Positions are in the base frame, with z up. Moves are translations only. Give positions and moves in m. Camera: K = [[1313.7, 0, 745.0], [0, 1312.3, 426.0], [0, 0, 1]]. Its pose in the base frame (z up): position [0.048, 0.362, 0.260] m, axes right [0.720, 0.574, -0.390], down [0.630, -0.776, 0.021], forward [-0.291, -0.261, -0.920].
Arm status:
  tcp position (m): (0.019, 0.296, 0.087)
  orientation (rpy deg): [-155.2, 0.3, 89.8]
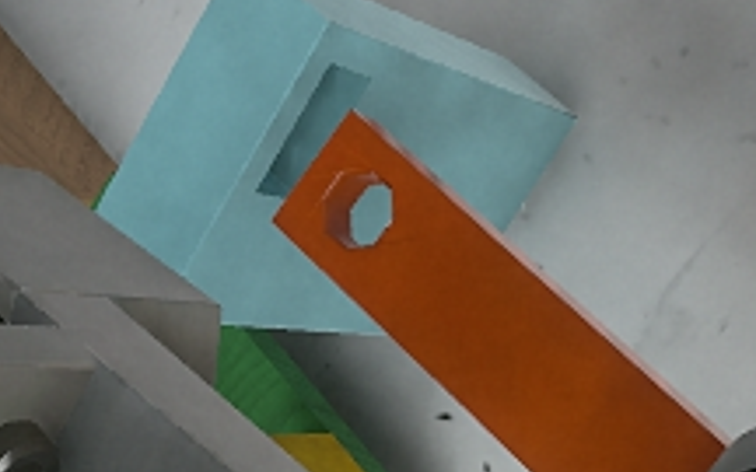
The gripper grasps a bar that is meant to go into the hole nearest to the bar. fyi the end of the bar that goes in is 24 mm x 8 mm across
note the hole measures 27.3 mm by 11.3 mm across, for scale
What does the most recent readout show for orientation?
[-155.2, 0.3, 89.8]
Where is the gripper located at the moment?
(0.019, 0.296, 0.087)
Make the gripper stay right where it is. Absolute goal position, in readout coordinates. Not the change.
(0.019, 0.296, 0.087)
